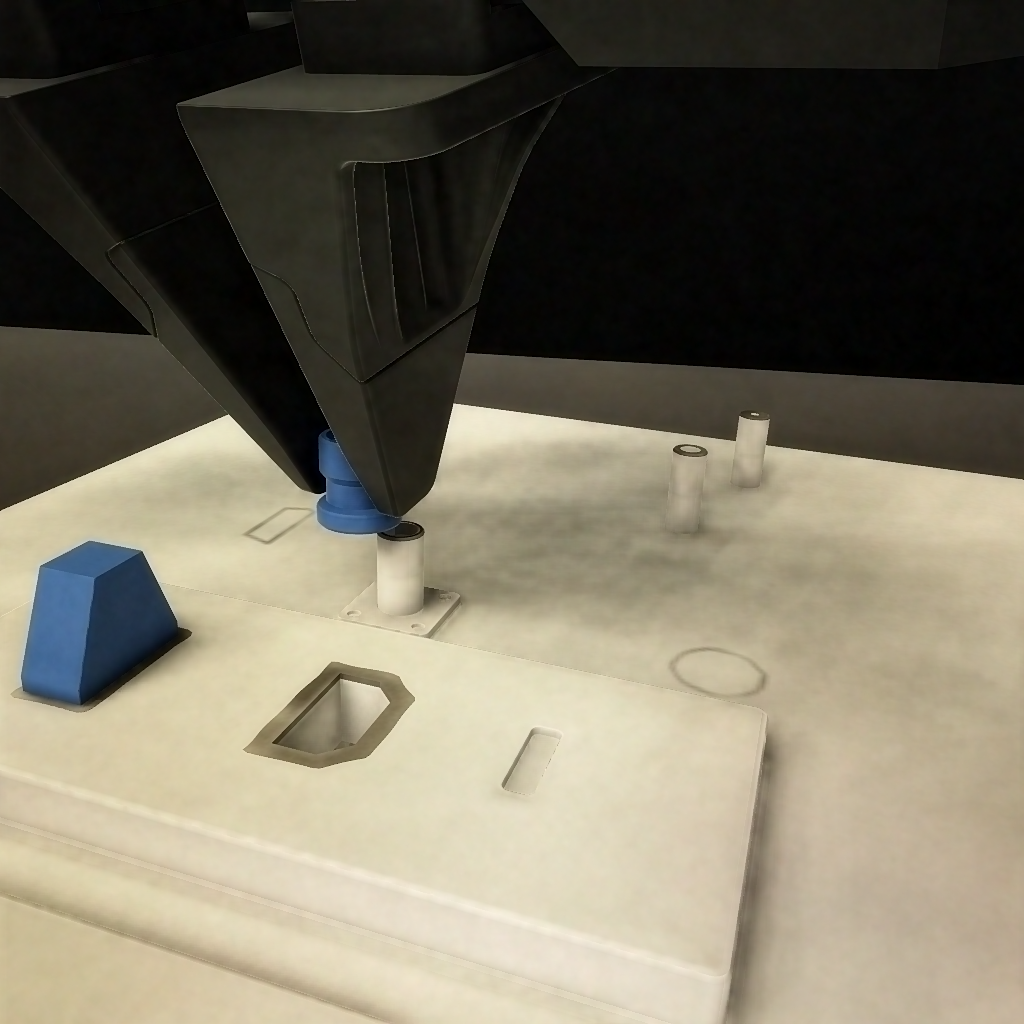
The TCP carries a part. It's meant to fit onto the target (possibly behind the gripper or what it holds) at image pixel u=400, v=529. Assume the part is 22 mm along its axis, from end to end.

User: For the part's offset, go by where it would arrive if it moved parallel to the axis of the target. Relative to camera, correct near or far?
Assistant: Far
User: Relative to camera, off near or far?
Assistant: Near
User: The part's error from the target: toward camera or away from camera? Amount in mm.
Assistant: Toward camera, 3.3 mm.
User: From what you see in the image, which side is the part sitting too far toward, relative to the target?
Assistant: The left
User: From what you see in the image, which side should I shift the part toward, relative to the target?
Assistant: The right
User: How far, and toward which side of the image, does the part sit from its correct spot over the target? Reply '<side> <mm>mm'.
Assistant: left 7.0mm
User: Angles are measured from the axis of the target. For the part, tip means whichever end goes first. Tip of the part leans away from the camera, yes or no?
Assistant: No
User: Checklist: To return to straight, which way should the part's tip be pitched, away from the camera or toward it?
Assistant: The tip should be pitched 1.6° away from the camera.
